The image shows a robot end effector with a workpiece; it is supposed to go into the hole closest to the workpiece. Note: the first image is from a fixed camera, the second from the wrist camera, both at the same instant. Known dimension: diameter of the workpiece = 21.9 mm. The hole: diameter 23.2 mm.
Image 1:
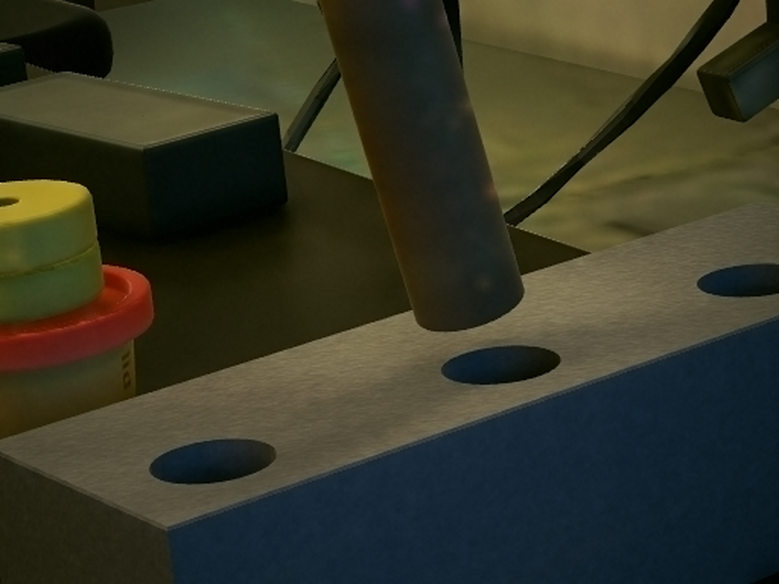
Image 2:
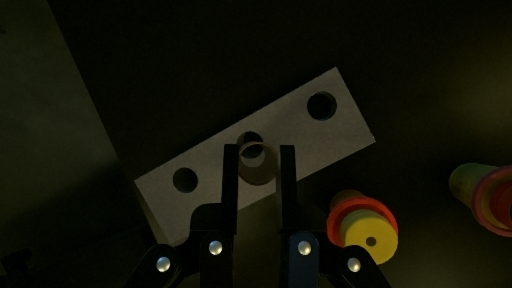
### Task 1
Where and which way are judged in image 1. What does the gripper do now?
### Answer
Swing the workpiece's rear end 9.6 degrees to the right and 7.8 degrees away from the viewer, pivoting on its leading end. Shift the workpiece 4.8 mm to the right and 6.0 mm toward the viewer. Then guide it straight in.
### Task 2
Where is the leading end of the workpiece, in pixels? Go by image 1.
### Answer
(470, 304)
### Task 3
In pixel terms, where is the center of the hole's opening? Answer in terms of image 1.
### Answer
(500, 364)
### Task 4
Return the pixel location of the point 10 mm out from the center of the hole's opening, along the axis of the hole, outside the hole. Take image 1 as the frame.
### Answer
(495, 315)
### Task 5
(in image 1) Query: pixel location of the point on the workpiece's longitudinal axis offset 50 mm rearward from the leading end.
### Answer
(401, 71)
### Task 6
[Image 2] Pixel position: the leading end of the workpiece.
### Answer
(252, 155)
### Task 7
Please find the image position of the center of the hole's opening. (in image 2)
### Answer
(249, 145)
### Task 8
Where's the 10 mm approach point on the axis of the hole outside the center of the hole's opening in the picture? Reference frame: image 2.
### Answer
(247, 146)
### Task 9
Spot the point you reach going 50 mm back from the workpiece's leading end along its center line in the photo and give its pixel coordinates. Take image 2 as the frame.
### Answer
(255, 159)
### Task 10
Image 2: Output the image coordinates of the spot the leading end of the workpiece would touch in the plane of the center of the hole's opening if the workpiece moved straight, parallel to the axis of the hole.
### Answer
(254, 152)
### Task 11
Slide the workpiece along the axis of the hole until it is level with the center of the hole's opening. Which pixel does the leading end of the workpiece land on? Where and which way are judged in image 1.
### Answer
(475, 357)
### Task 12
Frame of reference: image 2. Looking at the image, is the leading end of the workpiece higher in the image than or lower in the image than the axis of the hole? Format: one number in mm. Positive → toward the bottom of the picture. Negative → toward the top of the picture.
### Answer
6.5
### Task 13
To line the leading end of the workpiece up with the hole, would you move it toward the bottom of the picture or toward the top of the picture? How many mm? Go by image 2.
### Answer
Up, 6.5 mm
